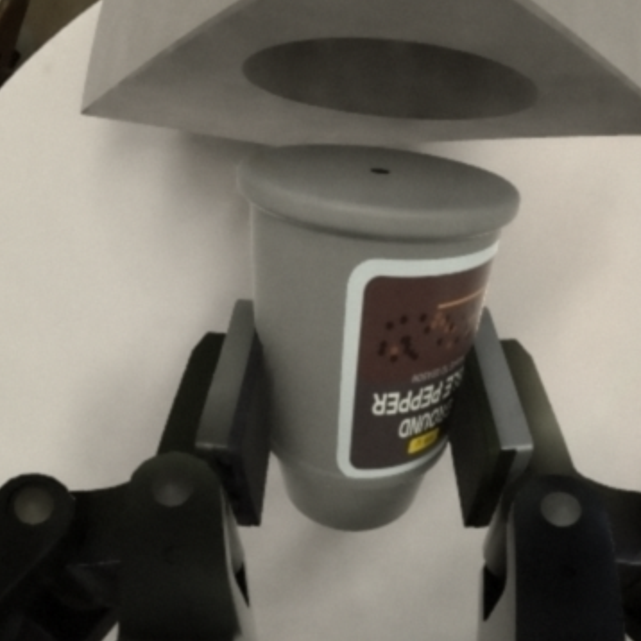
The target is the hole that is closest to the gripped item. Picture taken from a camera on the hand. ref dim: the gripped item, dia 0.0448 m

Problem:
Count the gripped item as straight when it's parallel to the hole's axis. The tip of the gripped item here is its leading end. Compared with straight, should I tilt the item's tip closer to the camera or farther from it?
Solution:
Farther from the camera.
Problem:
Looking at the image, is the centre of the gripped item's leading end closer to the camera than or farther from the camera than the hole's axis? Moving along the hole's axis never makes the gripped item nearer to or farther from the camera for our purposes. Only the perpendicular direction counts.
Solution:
Farther
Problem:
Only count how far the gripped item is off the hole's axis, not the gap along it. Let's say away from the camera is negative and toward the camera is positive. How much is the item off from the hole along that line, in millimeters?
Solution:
-3.0 mm
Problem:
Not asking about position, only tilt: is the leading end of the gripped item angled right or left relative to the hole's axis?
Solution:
Right
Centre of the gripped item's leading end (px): (380, 166)
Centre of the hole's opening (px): (390, 89)
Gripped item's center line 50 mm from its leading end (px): (353, 416)
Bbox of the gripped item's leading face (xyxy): [238, 139, 521, 211]
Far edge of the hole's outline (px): (387, 117)
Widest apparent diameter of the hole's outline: 299 px
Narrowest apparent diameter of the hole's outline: 78 px
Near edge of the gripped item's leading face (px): (375, 206)
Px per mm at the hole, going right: 6.5
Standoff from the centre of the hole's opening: 11.9 mm
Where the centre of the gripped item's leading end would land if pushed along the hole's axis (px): (387, 93)
